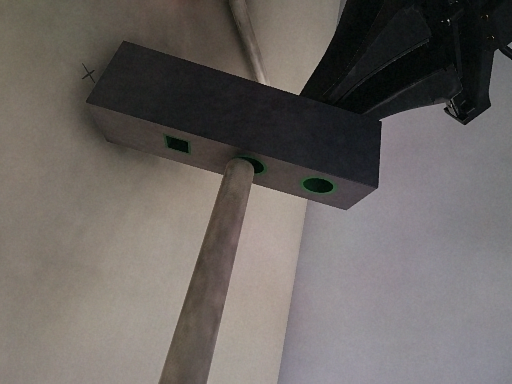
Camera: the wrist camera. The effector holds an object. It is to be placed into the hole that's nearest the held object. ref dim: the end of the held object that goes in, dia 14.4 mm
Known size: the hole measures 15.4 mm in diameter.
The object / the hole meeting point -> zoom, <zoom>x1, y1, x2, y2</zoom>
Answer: <zoom>170, 130, 290, 250</zoom>
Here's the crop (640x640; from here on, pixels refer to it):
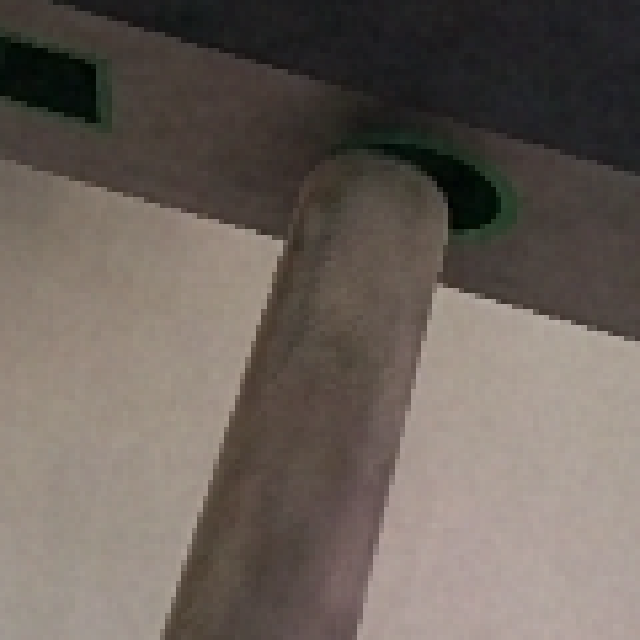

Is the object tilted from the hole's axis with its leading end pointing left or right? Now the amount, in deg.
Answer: left, 1°

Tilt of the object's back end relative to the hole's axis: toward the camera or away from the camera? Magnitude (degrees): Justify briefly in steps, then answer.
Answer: If it were straight, the object would be seen about 61° from end-on
It's seen about 47° from end-on
Its back end leans 61 - 47 = 14° toward the camera, so its leading end points away from the camera
So: toward, 14°
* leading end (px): [380, 192]
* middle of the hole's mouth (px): [421, 190]
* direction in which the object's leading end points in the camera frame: [0.16, -0.77, 0.62]
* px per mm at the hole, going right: 10.5
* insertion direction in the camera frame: [0.22, -0.88, 0.42]
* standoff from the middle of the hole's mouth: 1.3 mm
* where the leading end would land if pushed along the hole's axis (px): [383, 181]
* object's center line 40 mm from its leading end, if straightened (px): [265, 592]
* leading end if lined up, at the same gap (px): [418, 201]
